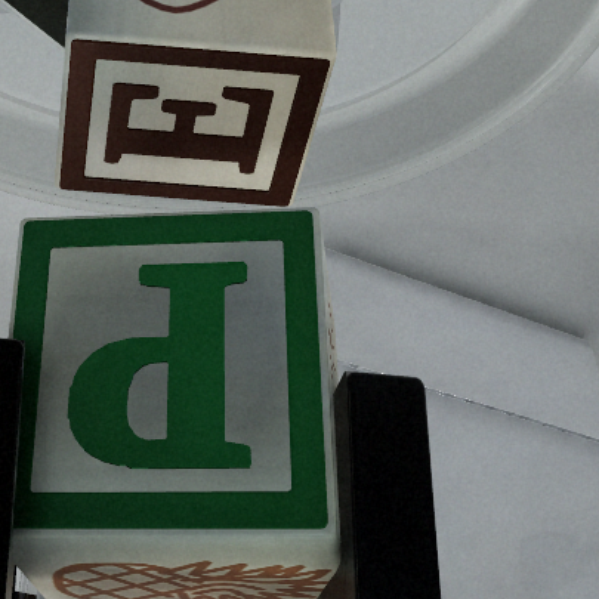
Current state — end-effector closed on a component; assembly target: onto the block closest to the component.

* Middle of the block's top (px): (187, 129)
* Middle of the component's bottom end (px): (186, 273)
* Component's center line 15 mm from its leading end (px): (184, 418)
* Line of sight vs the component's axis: 66°
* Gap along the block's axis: 18.2 mm
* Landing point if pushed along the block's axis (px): (187, 132)
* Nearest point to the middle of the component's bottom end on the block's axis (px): (186, 270)
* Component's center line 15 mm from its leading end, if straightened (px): (185, 411)

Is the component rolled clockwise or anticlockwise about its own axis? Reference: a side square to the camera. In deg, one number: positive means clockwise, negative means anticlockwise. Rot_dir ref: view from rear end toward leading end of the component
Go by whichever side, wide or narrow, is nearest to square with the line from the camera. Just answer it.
-8

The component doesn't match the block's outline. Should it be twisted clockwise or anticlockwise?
clockwise

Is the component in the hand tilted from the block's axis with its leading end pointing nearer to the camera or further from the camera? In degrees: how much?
7° nearer

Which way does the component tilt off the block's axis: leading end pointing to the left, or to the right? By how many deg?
1° right

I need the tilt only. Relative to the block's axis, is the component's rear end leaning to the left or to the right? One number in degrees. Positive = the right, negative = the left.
-1

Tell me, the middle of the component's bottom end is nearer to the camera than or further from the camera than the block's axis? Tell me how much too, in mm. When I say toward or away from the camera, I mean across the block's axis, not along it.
0.4 mm further

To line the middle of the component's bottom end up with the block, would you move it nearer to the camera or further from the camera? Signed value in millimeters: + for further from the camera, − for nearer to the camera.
-0.4
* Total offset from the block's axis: 0.4 mm
